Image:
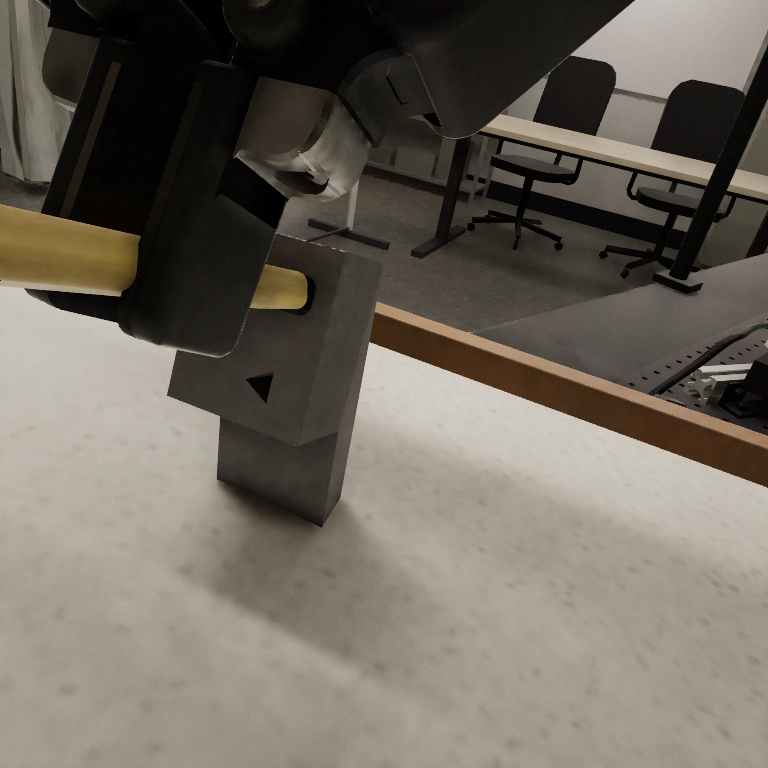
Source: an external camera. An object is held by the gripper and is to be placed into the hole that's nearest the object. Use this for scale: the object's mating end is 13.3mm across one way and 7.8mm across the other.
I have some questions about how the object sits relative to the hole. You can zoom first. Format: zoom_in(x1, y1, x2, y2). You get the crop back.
zoom_in(230, 210, 360, 340)
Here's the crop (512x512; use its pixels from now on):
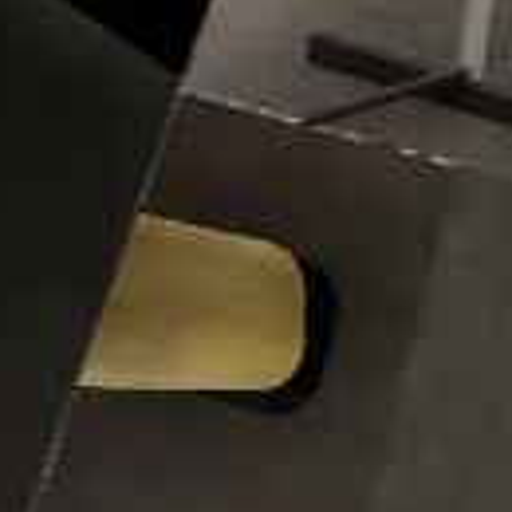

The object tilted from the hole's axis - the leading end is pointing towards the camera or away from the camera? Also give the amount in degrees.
0°

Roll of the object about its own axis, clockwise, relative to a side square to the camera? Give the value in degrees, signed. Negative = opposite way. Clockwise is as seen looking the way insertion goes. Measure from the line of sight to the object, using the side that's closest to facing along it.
-8

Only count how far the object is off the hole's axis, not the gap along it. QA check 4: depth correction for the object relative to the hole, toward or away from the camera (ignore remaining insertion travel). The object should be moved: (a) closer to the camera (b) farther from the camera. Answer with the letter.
b

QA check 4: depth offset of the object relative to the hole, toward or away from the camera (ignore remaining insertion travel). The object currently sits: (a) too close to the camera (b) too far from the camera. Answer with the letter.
a

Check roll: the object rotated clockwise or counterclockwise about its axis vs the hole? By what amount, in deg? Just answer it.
15° counterclockwise

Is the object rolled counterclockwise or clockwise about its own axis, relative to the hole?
Counterclockwise

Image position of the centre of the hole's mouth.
(215, 316)

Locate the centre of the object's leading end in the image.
(214, 319)

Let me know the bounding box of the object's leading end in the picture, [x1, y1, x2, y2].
[115, 250, 316, 388]

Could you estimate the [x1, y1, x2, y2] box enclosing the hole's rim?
[98, 219, 337, 414]

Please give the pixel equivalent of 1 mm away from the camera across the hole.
15.8

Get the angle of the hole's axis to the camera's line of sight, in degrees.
28

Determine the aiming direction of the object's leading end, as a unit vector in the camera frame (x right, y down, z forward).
[0.32, -0.07, 0.94]

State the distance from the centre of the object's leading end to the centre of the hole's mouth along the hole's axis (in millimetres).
5

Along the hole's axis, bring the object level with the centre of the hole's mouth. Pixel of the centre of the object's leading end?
(254, 325)
